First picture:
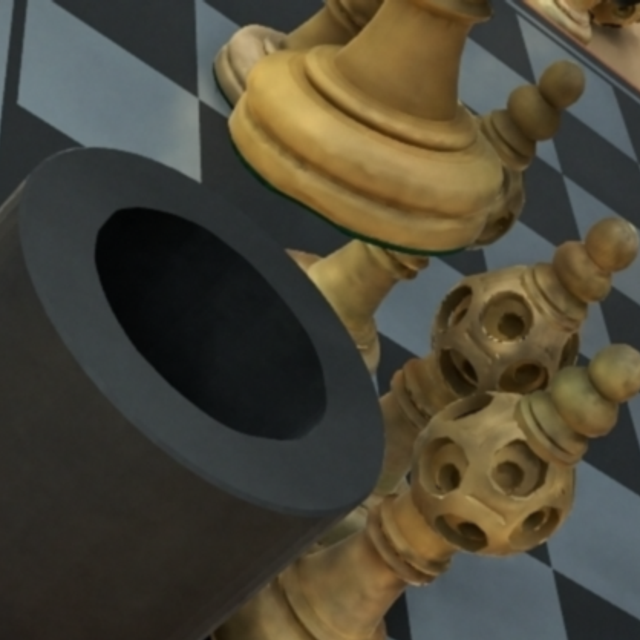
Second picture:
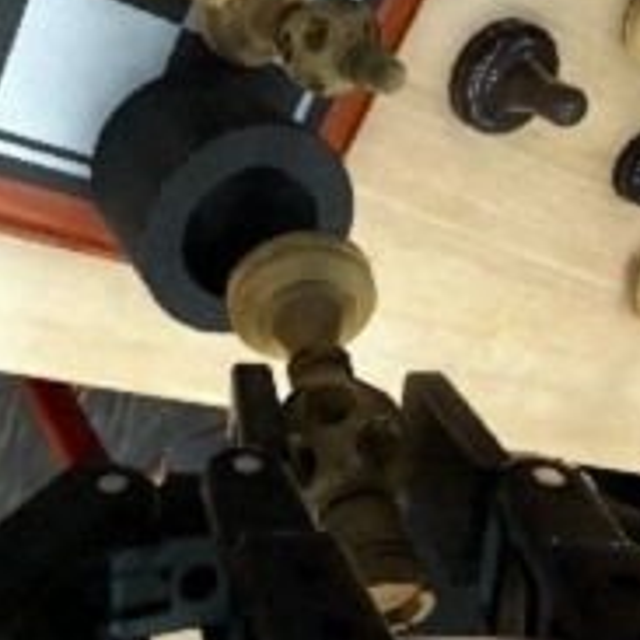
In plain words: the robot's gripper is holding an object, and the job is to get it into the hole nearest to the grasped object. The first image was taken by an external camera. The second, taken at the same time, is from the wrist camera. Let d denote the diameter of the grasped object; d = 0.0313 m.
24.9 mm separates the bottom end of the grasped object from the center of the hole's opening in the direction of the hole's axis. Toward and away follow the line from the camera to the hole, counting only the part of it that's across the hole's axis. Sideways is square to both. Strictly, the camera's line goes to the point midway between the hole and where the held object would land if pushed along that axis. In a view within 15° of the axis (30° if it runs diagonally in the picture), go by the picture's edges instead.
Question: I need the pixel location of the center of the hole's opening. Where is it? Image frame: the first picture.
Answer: (214, 321)

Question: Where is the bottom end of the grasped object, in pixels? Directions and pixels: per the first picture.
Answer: (352, 183)

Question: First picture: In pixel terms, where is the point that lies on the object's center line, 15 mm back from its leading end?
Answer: (405, 66)

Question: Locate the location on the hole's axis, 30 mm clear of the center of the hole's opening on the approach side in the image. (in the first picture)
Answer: (381, 155)

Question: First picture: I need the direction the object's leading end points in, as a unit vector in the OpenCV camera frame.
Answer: [-0.37, 0.81, 0.46]

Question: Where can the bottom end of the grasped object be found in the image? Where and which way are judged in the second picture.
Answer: (297, 283)

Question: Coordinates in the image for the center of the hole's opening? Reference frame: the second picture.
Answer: (251, 235)

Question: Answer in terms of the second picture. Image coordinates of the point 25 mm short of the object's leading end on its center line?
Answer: (320, 369)

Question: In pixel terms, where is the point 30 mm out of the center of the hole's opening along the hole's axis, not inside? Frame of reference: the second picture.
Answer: (310, 296)

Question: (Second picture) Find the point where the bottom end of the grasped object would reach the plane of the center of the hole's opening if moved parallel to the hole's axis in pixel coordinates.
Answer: (249, 233)

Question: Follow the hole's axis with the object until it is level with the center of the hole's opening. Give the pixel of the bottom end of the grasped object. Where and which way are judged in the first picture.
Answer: (215, 318)

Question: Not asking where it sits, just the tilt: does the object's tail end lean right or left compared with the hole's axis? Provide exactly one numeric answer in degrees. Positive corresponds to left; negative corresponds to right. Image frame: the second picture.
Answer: 19

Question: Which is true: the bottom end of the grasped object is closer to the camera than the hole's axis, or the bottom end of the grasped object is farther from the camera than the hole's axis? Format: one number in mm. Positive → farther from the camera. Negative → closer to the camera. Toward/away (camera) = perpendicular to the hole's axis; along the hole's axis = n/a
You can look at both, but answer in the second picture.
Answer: -1

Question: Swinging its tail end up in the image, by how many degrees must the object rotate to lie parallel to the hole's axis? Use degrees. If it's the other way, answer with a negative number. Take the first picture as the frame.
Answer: -19

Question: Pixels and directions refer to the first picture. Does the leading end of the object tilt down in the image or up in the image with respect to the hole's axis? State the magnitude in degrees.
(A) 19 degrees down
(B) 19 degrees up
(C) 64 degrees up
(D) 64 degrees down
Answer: A
